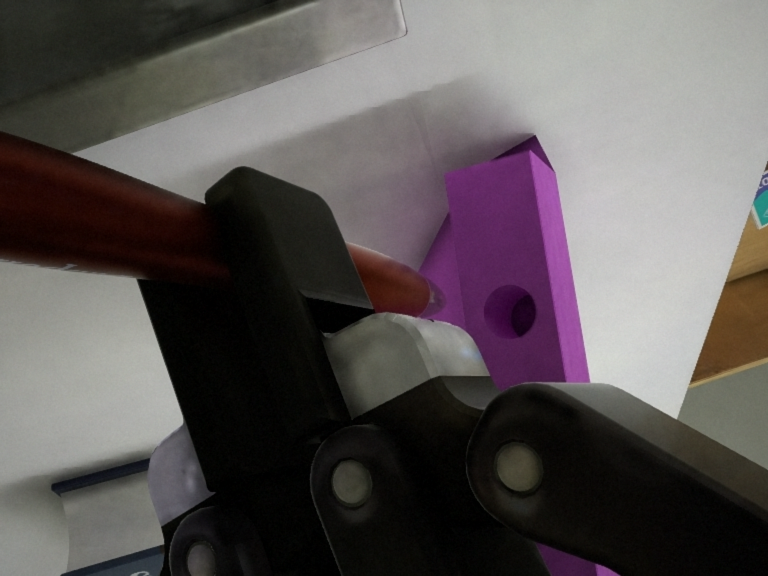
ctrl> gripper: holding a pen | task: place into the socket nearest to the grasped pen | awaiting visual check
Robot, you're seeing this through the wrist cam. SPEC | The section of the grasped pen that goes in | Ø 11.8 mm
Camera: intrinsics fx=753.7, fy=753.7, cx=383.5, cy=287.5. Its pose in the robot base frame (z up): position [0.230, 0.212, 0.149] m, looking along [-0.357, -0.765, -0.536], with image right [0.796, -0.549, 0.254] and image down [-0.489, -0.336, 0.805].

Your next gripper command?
Shift the pen 1.6 mm toward the top of the picture and 5.6 mm to the near side. Then slide it straight in.
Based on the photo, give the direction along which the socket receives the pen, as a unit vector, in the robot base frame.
[0.00, -0.96, -0.27]
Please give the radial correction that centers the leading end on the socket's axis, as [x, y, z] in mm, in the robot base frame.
[5.3, -0.7, 2.4]
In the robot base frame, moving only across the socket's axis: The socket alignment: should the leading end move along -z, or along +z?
+z
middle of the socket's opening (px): (509,311)
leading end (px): (439,302)
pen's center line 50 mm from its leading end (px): (317,271)
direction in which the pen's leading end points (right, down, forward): [0.47, 0.12, 0.88]
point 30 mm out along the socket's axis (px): (467,301)
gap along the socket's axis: 32.1 mm
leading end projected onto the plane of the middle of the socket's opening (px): (487,313)
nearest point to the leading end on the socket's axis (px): (463,300)
